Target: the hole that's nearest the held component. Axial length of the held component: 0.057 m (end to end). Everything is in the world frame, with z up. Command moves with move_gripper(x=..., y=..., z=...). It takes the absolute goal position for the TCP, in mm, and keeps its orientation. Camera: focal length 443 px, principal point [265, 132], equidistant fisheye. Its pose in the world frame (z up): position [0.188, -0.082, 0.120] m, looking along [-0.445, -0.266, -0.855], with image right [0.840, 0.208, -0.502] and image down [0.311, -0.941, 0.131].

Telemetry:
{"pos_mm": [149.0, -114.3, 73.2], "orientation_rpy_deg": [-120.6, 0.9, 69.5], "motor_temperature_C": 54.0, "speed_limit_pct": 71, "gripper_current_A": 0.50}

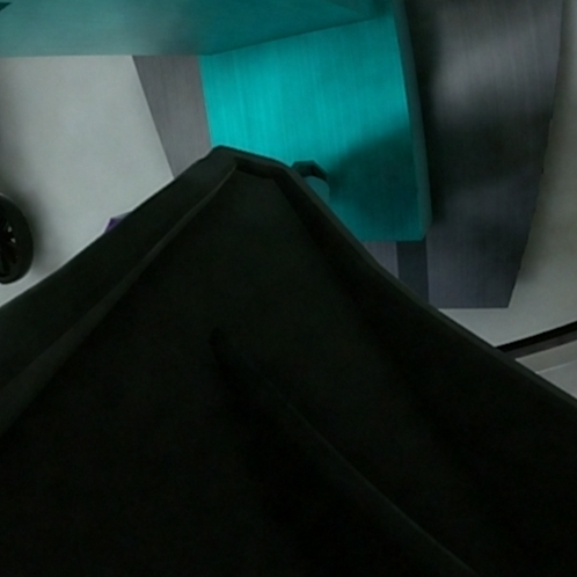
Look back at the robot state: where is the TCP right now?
[149.0, -114.3, 73.2]

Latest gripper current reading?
0.50 A
